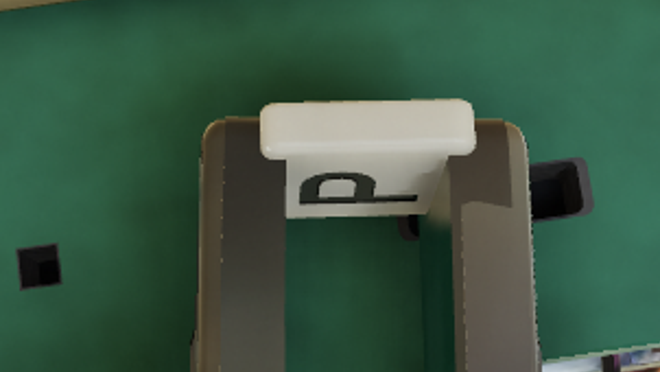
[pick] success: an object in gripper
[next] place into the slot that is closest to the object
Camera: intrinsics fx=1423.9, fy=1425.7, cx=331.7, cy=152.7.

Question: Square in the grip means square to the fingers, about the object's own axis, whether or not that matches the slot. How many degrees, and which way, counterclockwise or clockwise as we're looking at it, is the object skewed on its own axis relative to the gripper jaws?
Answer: 2.1 degrees counterclockwise

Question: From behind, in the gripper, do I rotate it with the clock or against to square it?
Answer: with

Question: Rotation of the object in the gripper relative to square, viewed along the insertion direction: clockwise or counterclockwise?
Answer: Counterclockwise

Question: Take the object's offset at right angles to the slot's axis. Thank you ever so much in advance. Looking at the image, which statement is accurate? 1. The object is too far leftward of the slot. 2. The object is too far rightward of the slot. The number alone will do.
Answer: 1

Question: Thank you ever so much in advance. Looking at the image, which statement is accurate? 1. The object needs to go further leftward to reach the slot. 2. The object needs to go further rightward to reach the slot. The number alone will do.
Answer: 2

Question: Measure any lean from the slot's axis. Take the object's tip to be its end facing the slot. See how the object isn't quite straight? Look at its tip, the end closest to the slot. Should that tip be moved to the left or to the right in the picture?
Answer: Right

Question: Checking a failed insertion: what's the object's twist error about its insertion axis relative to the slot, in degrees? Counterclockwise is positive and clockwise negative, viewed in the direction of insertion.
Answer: -6.1°

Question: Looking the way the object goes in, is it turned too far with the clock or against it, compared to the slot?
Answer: With it

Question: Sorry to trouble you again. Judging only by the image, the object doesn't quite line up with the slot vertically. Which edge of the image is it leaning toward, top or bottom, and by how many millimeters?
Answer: Bottom, 3.2 mm

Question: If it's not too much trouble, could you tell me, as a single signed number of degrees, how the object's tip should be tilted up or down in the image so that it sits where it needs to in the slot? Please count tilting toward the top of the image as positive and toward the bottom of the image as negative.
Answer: +10.1°
